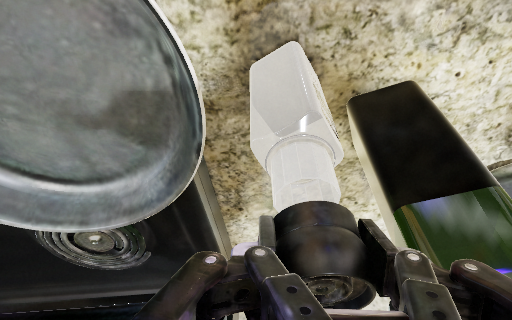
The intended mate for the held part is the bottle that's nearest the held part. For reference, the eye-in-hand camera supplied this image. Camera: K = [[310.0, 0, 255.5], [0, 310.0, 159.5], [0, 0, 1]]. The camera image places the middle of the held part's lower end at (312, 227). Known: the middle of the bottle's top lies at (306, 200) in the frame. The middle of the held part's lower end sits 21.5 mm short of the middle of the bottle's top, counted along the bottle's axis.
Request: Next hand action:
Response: Shift the held part 2.2 mm away from the viewer. Then push it straight on.
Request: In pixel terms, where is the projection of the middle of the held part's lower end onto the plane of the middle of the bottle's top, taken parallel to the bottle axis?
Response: (306, 197)
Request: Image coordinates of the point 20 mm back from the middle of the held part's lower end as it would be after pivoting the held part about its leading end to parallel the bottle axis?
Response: (317, 260)
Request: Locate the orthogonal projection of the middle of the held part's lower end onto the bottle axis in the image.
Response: (311, 230)
